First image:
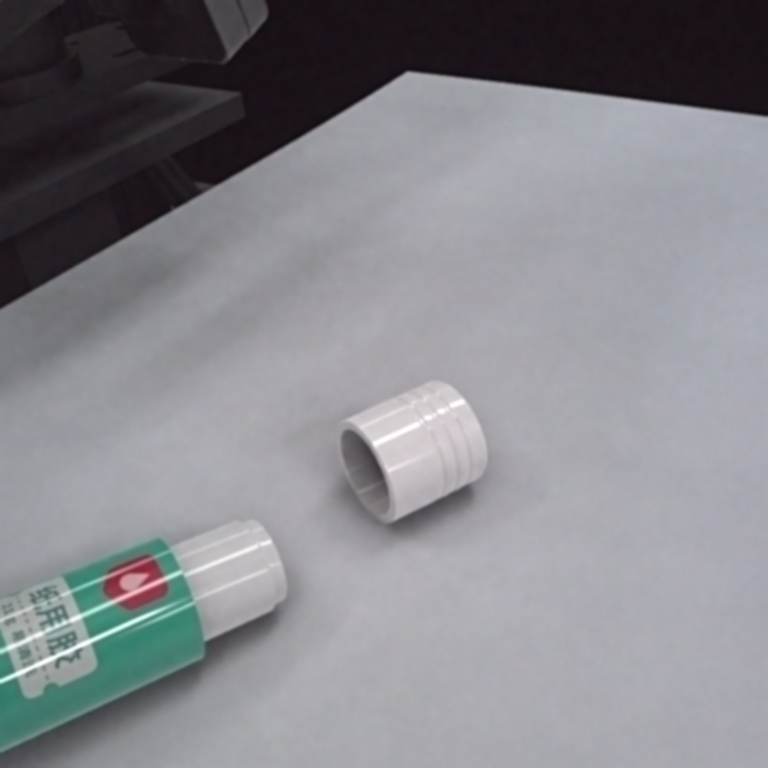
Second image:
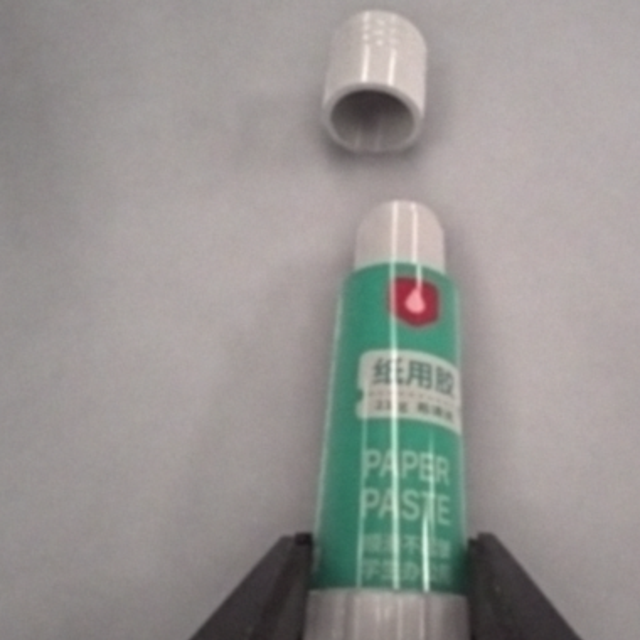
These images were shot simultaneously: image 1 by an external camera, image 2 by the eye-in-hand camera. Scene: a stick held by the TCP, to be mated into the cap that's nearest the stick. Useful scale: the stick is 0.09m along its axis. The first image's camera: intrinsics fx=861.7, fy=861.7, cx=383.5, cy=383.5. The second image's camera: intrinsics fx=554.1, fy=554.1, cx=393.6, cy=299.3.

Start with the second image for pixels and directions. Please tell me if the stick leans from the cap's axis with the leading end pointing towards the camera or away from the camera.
away
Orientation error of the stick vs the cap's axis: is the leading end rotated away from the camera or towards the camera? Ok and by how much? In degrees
6° away
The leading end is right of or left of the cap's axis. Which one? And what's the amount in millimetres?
8.7 mm right
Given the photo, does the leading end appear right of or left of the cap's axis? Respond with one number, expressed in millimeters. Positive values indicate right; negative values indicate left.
8.7
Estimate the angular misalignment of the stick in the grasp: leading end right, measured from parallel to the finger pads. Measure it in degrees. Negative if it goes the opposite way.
1
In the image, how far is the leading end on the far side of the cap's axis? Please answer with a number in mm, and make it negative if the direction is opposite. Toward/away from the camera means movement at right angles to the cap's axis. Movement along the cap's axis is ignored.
1.7
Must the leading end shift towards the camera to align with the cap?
yes
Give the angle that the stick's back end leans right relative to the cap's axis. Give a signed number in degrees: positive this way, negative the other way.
1
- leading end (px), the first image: (266, 559)
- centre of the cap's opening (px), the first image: (364, 472)
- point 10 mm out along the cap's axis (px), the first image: (325, 490)
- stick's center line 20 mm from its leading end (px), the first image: (174, 599)
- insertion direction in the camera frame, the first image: [0.84, -0.36, 0.40]
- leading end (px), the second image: (400, 226)
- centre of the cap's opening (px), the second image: (372, 122)
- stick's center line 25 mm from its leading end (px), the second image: (397, 320)
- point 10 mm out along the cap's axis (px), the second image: (369, 153)
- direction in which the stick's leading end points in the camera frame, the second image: [0.03, -0.85, 0.53]
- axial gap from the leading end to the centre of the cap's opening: 29.1 mm
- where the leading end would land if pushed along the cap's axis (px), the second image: (406, 130)
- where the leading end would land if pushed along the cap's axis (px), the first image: (385, 501)
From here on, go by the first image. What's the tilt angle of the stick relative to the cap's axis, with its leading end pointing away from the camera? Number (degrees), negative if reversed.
5
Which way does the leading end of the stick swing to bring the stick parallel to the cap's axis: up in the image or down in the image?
up
